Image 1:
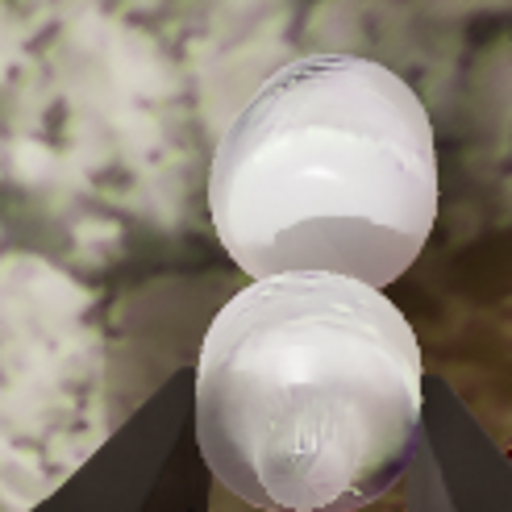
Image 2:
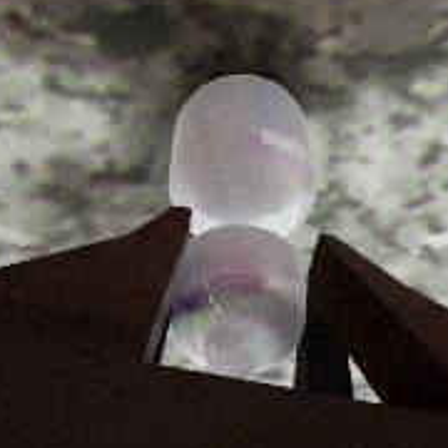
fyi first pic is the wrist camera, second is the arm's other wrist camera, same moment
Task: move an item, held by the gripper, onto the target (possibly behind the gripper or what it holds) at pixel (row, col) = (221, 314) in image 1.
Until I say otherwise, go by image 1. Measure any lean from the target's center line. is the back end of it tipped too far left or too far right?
right

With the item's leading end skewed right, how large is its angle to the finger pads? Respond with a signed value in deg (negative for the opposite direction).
+0.3

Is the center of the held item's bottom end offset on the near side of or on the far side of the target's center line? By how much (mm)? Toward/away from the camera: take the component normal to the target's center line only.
Far side, 6 mm

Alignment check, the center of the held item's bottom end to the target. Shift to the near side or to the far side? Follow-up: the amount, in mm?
Near side, 6 mm

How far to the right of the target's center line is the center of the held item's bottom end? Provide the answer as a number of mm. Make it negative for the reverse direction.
+4

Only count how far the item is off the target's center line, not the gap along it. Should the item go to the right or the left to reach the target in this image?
The left
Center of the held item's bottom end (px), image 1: [311, 364]
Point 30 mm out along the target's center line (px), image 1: [280, 337]
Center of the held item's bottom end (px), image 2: [241, 272]
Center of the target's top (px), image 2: [243, 218]
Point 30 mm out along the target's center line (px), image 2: [246, 335]
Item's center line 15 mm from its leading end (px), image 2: [234, 338]
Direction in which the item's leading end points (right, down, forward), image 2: [0.02, -0.57, 0.82]
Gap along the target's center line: 22 mm
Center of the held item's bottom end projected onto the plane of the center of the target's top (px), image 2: [239, 188]
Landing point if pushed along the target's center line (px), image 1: [331, 275]
